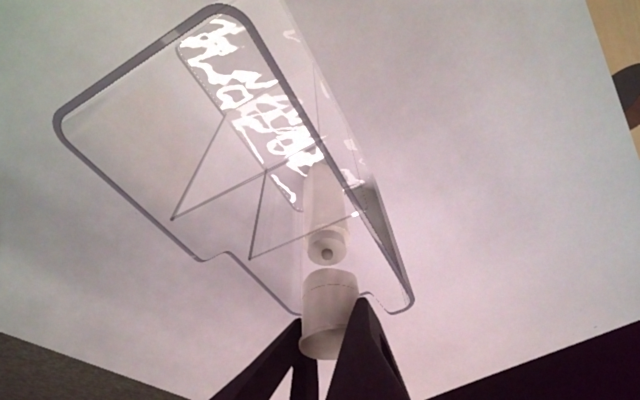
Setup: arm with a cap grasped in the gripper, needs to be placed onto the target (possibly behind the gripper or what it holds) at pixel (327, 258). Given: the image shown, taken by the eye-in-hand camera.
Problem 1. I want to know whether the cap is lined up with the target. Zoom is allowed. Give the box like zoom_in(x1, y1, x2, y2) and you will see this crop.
zoom_in(270, 250, 400, 380)
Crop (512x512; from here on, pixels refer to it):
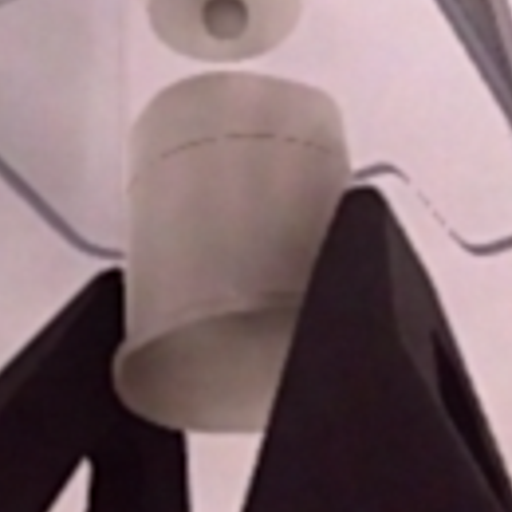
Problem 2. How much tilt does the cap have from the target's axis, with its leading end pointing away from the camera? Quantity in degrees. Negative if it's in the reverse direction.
-6
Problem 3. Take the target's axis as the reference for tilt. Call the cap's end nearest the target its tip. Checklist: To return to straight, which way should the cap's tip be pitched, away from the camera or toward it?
The tip should be pitched 6° away from the camera.
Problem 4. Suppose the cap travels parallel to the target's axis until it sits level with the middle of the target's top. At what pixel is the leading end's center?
(224, 17)
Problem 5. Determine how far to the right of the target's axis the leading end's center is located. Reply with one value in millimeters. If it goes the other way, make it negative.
-0.2
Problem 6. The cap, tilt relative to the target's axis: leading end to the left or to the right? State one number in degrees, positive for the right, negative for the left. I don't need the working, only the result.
-1
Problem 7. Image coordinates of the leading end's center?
(233, 135)
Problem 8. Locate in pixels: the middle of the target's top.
(226, 32)
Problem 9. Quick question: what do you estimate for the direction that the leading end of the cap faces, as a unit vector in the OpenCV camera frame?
[-0.06, -0.67, 0.74]
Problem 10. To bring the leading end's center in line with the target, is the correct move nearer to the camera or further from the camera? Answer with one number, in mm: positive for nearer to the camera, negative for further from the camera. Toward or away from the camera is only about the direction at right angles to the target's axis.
-2.8
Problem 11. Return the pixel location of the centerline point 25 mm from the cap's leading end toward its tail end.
(255, 364)
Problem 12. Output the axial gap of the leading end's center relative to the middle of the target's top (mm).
17.8 mm
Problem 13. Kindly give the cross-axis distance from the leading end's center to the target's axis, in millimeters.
2.8 mm
